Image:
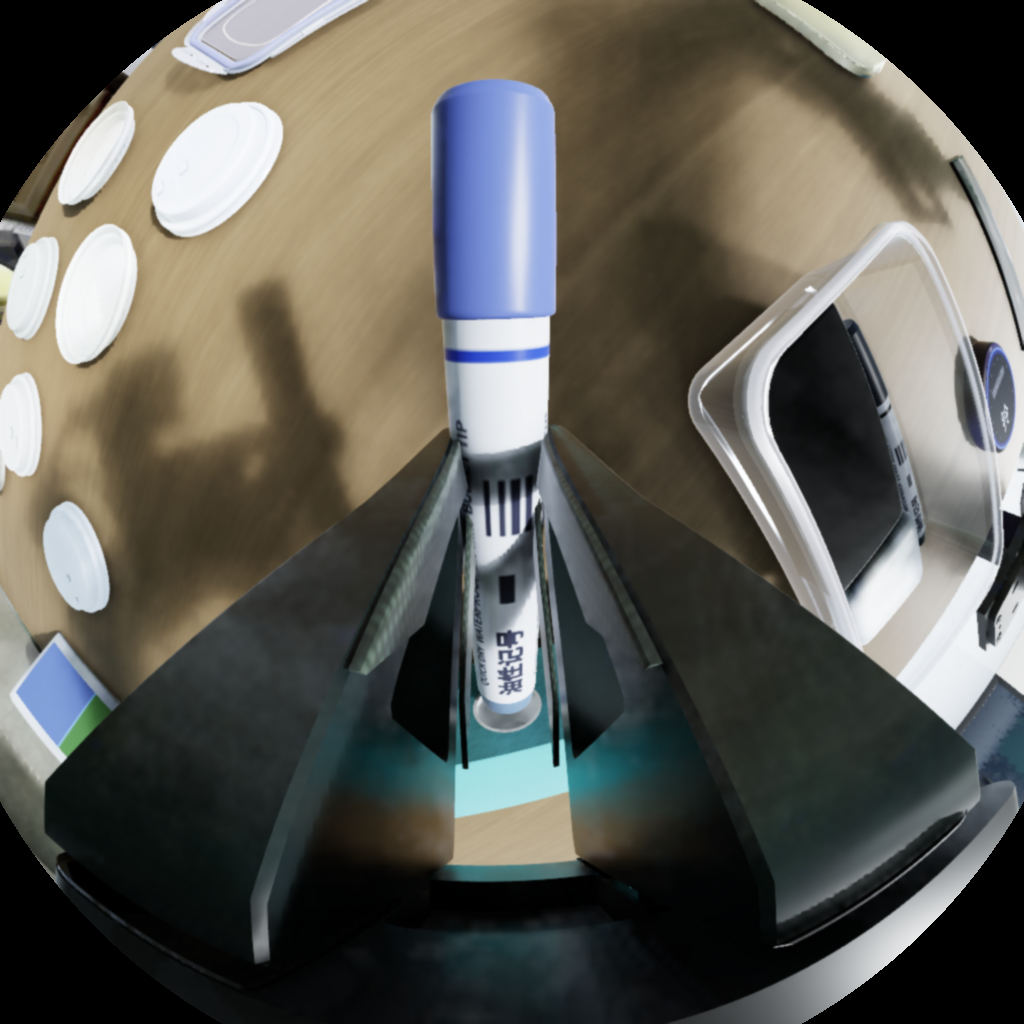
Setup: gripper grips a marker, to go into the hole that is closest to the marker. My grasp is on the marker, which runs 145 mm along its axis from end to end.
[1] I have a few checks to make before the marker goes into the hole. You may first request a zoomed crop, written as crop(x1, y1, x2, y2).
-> crop(360, 570, 600, 810)
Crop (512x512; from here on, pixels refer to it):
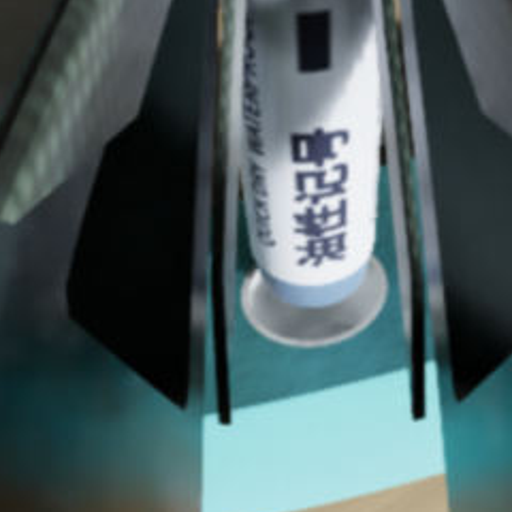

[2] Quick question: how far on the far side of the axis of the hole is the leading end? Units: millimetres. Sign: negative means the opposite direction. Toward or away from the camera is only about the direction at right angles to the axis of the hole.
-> +3.0

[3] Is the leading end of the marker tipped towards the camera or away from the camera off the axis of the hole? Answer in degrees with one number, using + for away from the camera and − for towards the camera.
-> +2

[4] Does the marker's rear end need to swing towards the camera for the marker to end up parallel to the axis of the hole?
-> no

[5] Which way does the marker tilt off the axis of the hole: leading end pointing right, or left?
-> left

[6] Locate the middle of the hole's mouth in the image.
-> (313, 290)

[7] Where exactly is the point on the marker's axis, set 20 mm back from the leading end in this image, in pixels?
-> (309, 188)

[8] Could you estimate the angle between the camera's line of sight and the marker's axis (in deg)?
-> 32

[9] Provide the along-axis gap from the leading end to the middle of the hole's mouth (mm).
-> 0.7

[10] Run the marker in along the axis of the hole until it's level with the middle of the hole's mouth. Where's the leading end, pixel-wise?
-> (314, 272)

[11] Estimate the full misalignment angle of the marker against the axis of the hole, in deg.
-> 5
